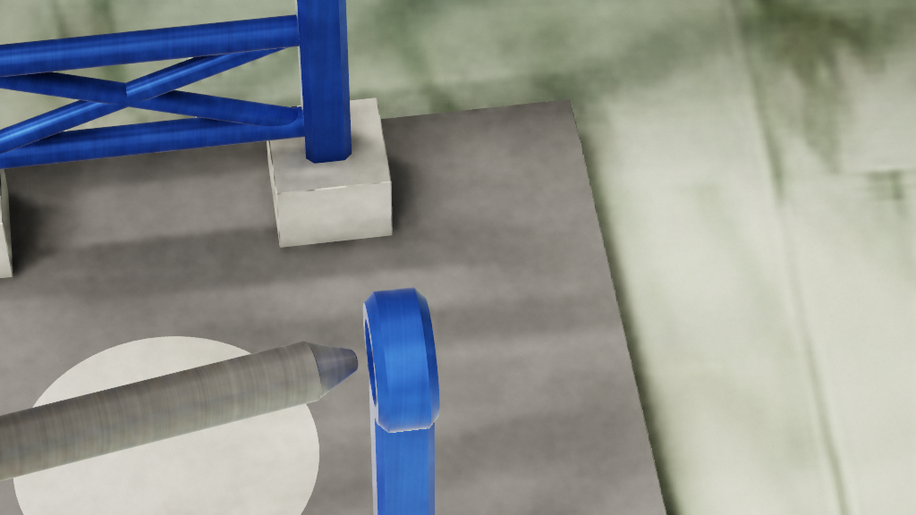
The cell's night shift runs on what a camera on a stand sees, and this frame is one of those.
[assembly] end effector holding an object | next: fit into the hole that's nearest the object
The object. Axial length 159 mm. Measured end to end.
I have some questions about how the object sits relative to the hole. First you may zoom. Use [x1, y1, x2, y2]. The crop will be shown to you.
[200, 240, 470, 510]
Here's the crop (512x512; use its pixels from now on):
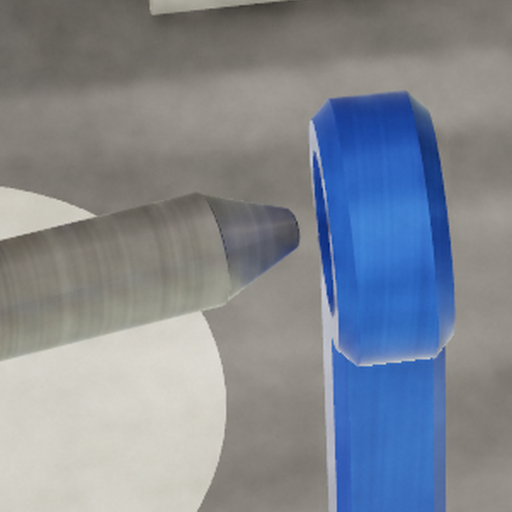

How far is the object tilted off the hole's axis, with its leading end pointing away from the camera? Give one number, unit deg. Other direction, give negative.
12

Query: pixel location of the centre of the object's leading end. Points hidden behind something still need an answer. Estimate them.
(294, 227)

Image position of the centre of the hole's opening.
(323, 234)

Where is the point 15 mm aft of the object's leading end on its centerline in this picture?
(156, 261)

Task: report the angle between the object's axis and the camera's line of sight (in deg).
75

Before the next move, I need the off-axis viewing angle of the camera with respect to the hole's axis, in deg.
87

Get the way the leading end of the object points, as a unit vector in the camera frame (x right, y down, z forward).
[0.92, -0.22, 0.31]

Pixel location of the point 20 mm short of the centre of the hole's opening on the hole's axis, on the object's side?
(131, 256)

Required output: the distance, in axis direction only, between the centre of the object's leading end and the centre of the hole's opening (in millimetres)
3.0

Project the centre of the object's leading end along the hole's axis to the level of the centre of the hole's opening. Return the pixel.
(323, 224)

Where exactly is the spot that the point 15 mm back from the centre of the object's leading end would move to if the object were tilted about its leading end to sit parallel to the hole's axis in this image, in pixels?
(149, 244)
